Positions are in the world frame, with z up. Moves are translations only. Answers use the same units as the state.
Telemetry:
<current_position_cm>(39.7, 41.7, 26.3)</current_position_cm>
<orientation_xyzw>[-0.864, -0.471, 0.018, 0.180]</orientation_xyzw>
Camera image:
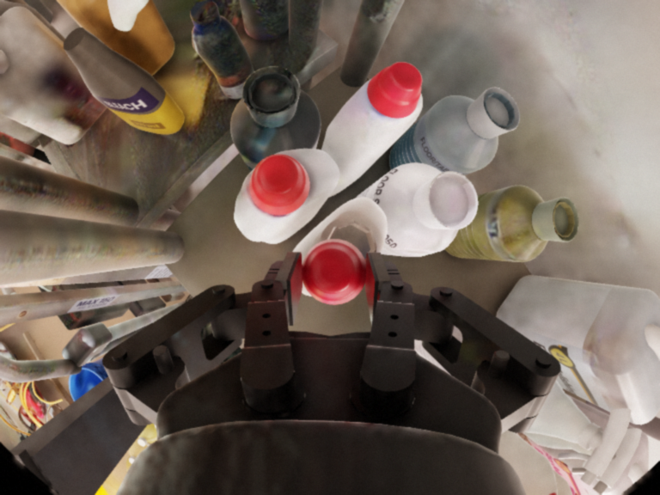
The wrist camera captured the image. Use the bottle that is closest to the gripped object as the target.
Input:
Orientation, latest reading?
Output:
[-0.864, -0.471, 0.018, 0.180]
